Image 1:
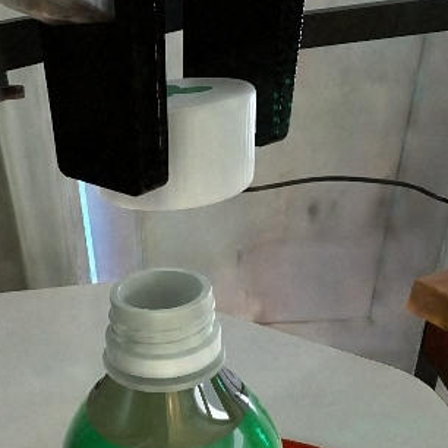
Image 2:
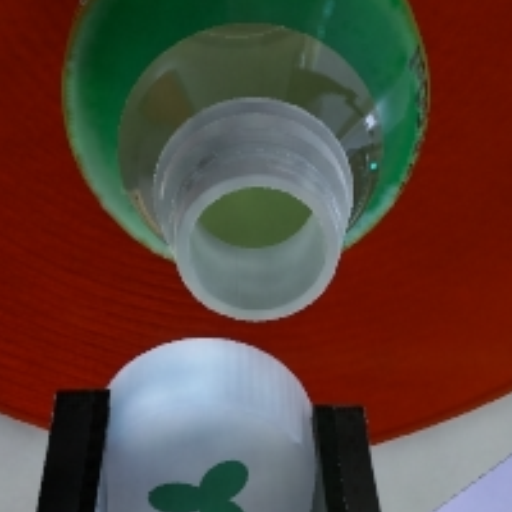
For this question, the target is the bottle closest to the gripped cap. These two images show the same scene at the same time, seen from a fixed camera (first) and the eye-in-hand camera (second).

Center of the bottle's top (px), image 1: (159, 288)
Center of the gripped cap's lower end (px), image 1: (174, 185)
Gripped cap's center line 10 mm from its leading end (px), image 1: (171, 129)
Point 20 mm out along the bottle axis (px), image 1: (155, 207)
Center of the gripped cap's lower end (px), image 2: (206, 427)
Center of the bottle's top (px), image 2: (257, 250)
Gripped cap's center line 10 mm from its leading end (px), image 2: (206, 470)
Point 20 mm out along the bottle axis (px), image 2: (262, 319)
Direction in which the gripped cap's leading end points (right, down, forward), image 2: [-0.07, -0.61, 0.79]
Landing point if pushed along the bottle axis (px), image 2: (205, 319)
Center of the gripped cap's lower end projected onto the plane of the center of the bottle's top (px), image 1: (178, 315)

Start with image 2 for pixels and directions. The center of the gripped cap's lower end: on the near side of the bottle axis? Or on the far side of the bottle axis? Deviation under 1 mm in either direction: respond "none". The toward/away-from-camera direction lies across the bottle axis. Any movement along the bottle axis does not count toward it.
Far side

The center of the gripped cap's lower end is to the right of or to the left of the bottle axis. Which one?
Left
